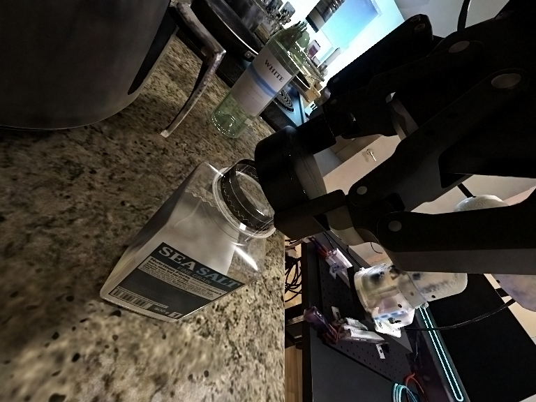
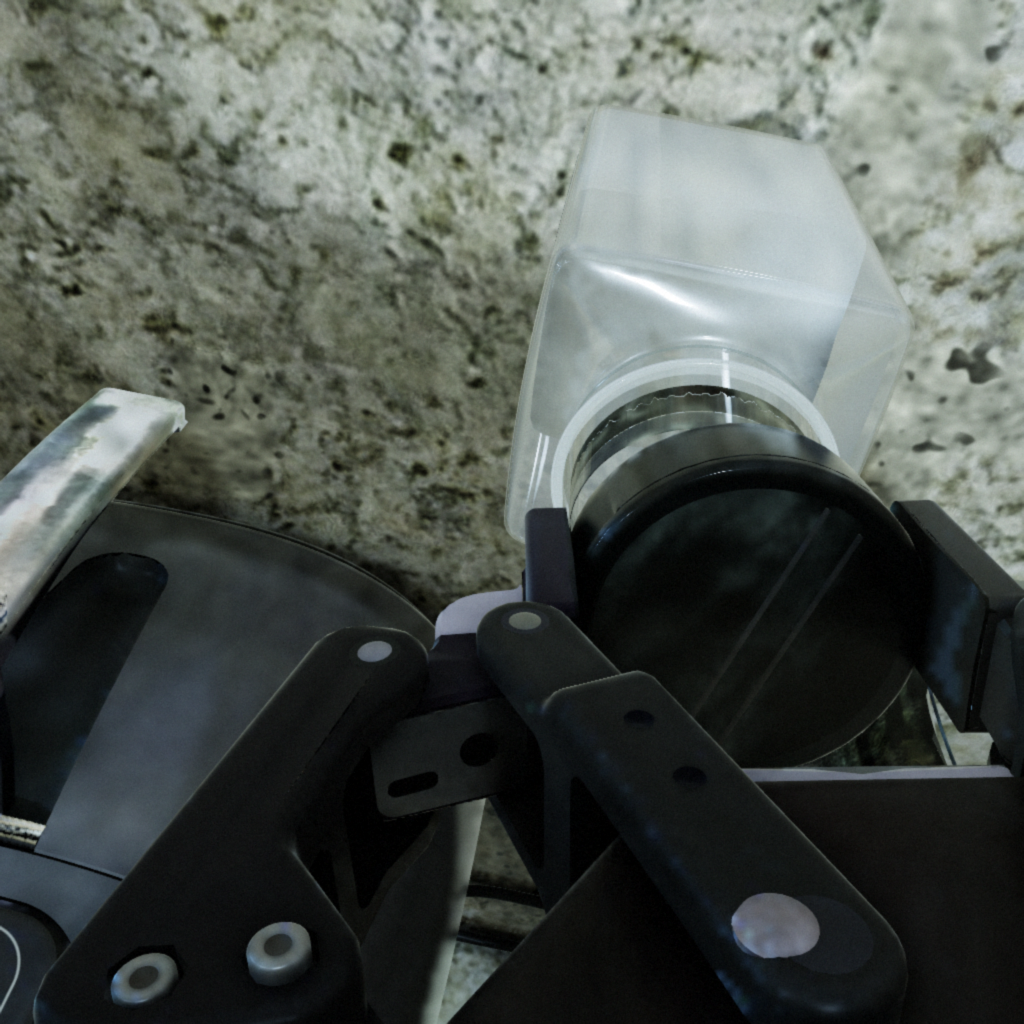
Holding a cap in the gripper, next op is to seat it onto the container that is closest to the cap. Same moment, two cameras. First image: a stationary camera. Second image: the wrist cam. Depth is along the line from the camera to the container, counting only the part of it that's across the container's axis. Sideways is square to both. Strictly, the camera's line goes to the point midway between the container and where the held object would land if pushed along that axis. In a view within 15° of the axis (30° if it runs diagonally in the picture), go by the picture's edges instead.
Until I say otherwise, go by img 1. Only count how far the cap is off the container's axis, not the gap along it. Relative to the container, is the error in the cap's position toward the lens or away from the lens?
Toward the lens

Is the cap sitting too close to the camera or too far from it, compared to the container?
Too close

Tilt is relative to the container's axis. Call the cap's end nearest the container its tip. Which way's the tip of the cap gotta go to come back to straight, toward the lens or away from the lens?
Away

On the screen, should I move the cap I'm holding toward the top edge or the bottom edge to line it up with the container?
top

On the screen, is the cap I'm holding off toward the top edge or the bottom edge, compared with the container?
bottom

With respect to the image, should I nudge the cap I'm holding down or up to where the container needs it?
up

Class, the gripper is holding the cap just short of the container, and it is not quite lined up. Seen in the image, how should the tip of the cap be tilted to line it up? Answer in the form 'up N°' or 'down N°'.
down 14°

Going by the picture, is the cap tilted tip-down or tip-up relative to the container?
tip-up

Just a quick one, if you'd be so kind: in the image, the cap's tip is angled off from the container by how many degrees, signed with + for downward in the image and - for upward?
-14°
